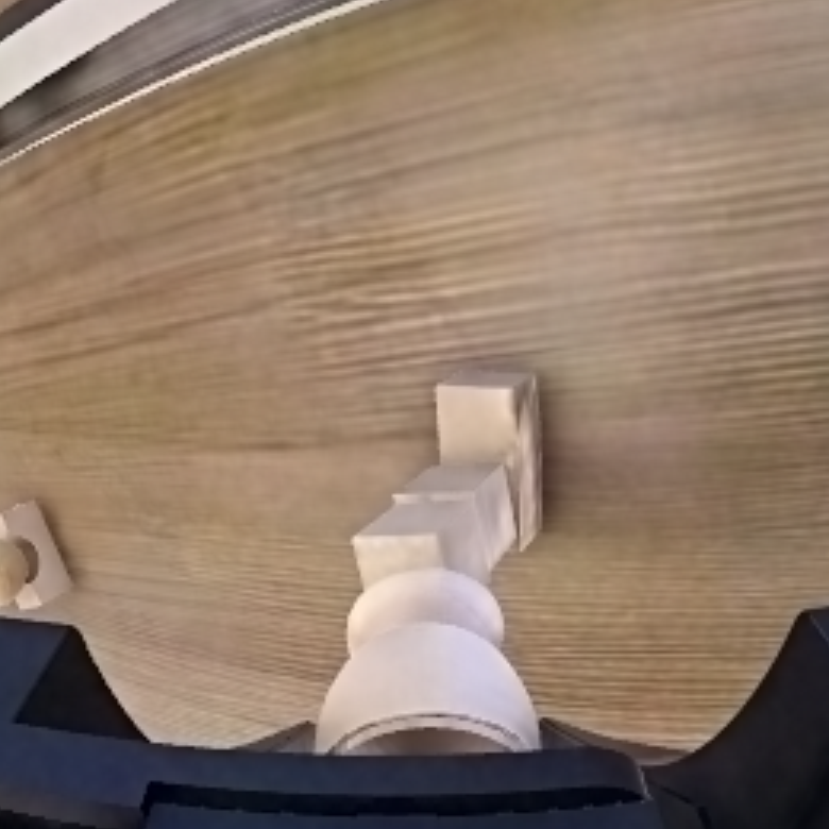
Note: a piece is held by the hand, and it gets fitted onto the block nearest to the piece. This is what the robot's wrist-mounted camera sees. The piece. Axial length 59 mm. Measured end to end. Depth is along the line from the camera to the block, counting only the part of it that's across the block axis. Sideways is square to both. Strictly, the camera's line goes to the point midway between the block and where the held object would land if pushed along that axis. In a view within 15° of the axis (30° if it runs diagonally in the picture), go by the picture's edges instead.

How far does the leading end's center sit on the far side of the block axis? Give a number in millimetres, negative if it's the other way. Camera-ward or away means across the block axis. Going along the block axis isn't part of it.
-9.8
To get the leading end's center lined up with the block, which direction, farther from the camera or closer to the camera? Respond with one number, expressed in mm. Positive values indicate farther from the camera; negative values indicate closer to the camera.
9.8
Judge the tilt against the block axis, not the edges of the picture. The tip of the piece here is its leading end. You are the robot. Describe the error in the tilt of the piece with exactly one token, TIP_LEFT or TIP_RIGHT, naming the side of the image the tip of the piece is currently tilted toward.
TIP_LEFT
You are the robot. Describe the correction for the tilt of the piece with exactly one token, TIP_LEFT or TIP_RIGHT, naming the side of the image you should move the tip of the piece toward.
TIP_RIGHT
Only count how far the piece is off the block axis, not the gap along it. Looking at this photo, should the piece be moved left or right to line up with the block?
It should be moved left.
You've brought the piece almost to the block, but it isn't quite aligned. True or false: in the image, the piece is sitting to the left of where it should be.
False
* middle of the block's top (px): [401, 582]
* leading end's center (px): [425, 631]
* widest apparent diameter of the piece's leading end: 156 px
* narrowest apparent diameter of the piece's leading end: 122 px
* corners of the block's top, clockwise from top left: [348, 538], [435, 535], [456, 627], [371, 624]
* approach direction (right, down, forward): [0.45, -0.19, 0.87]
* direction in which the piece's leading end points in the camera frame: [0.02, -0.26, 0.97]
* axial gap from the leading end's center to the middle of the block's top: 20.9 mm
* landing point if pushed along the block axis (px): [456, 595]
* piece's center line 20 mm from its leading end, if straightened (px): [390, 671]
